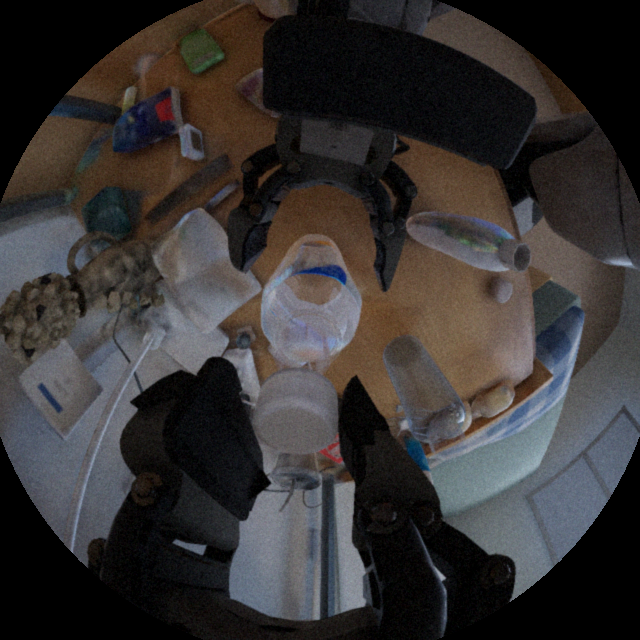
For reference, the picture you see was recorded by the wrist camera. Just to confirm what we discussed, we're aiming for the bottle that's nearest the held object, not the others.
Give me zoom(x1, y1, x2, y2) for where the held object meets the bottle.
zoom(230, 290, 400, 460)
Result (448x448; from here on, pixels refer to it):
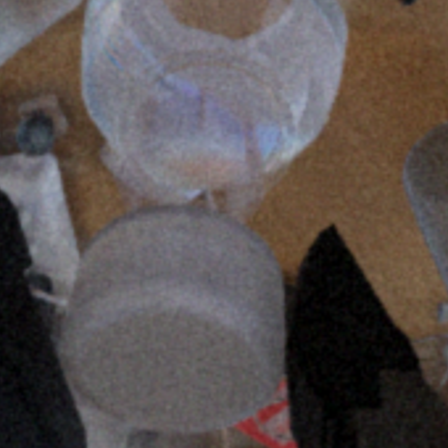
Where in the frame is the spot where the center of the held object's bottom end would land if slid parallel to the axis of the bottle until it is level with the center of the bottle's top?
(186, 218)
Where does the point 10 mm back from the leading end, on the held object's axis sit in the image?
(174, 334)
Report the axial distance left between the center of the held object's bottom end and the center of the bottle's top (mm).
15.6
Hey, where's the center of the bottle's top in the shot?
(188, 189)
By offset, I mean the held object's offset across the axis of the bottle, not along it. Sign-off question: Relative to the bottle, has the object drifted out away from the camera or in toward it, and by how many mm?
Out away from the camera, 6.1 mm
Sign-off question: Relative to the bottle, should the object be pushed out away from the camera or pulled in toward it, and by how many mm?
In toward the camera, 6.1 mm
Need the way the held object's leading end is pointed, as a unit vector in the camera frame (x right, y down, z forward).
[0.00, -0.38, 0.92]
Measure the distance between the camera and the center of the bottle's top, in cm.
10.0 cm
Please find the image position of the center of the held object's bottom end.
(180, 285)
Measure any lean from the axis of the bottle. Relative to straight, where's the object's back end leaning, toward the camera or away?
It's leaning toward the camera.
